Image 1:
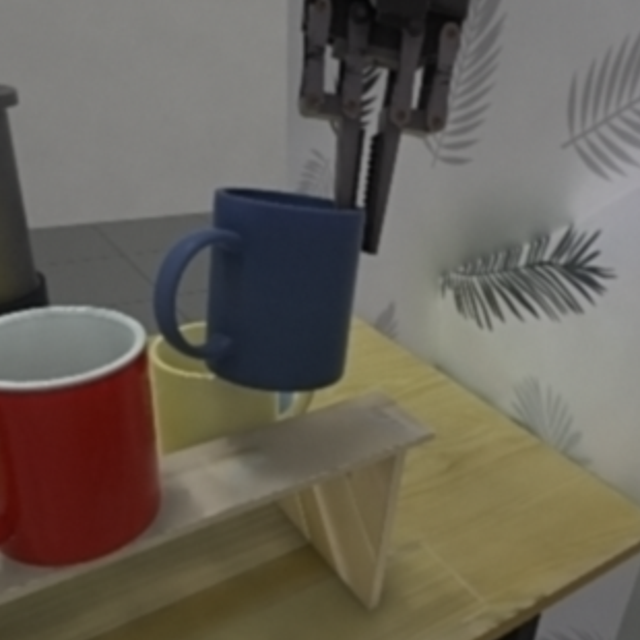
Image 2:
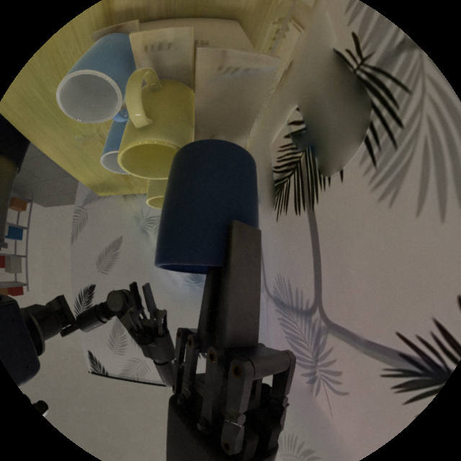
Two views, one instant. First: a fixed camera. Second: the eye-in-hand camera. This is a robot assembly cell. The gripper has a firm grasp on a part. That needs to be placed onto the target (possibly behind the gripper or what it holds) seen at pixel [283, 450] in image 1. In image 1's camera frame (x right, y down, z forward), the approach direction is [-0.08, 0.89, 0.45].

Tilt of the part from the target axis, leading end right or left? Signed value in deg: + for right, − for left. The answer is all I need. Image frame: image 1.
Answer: -5

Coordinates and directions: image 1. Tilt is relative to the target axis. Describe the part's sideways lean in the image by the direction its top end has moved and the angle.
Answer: Right, 5°

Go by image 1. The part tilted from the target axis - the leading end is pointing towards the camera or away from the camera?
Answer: Towards

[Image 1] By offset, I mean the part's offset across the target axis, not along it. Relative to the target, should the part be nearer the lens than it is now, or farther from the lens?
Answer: Nearer

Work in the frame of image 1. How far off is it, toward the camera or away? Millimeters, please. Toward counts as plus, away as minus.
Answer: -9 mm

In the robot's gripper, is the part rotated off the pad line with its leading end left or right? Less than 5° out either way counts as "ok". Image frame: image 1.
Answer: ok

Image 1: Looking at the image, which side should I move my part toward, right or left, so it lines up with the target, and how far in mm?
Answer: Right, 5 mm

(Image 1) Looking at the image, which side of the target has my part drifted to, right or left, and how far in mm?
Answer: Left, 5 mm
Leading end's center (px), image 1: (275, 368)
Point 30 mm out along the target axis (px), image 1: (284, 407)
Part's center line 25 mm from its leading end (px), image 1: (279, 327)
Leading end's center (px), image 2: (214, 167)
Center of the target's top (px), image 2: (223, 127)
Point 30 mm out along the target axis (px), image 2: (224, 149)
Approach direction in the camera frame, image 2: [-0.04, -0.99, 0.15]
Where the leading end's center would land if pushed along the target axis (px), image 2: (213, 127)
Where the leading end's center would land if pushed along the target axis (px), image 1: (275, 442)
